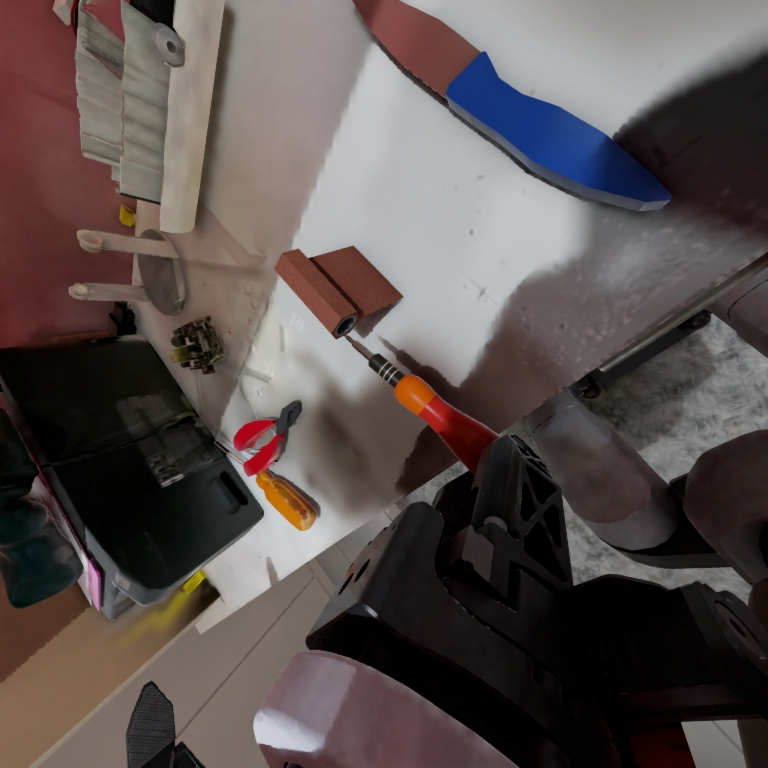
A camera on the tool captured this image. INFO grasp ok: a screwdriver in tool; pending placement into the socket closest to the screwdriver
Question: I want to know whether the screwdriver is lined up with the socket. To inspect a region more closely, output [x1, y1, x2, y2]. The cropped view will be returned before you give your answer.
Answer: [280, 290, 380, 390]
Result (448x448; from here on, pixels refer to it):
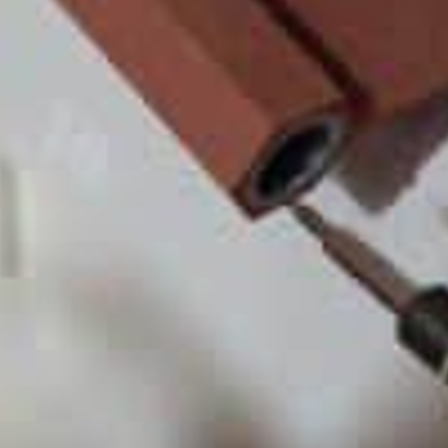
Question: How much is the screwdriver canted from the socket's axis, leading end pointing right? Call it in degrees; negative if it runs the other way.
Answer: -8
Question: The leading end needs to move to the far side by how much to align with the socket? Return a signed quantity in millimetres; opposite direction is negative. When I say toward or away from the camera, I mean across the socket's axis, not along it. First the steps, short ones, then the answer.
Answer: Leading end at (285, 198), socket at (296, 161)
Gap along the axis ≈ 7.2 mm
Pushed straight in, it lands at (249, 157)
Its miss has a component of 33.4 px to the near side
Scale that way ≈ 3.42 px/mm
Offset = 33.4 / 3.42 = 9.8 mm
Final answer: 9.8
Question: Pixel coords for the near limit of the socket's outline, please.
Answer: (281, 144)
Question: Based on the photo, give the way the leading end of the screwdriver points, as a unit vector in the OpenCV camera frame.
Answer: [-0.74, -0.64, 0.21]
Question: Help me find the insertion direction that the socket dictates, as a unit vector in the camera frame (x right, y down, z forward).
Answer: [-0.65, -0.74, 0.18]
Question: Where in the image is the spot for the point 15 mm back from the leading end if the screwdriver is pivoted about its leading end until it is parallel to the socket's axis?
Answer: (363, 284)
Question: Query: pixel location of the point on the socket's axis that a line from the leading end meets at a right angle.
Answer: (330, 199)
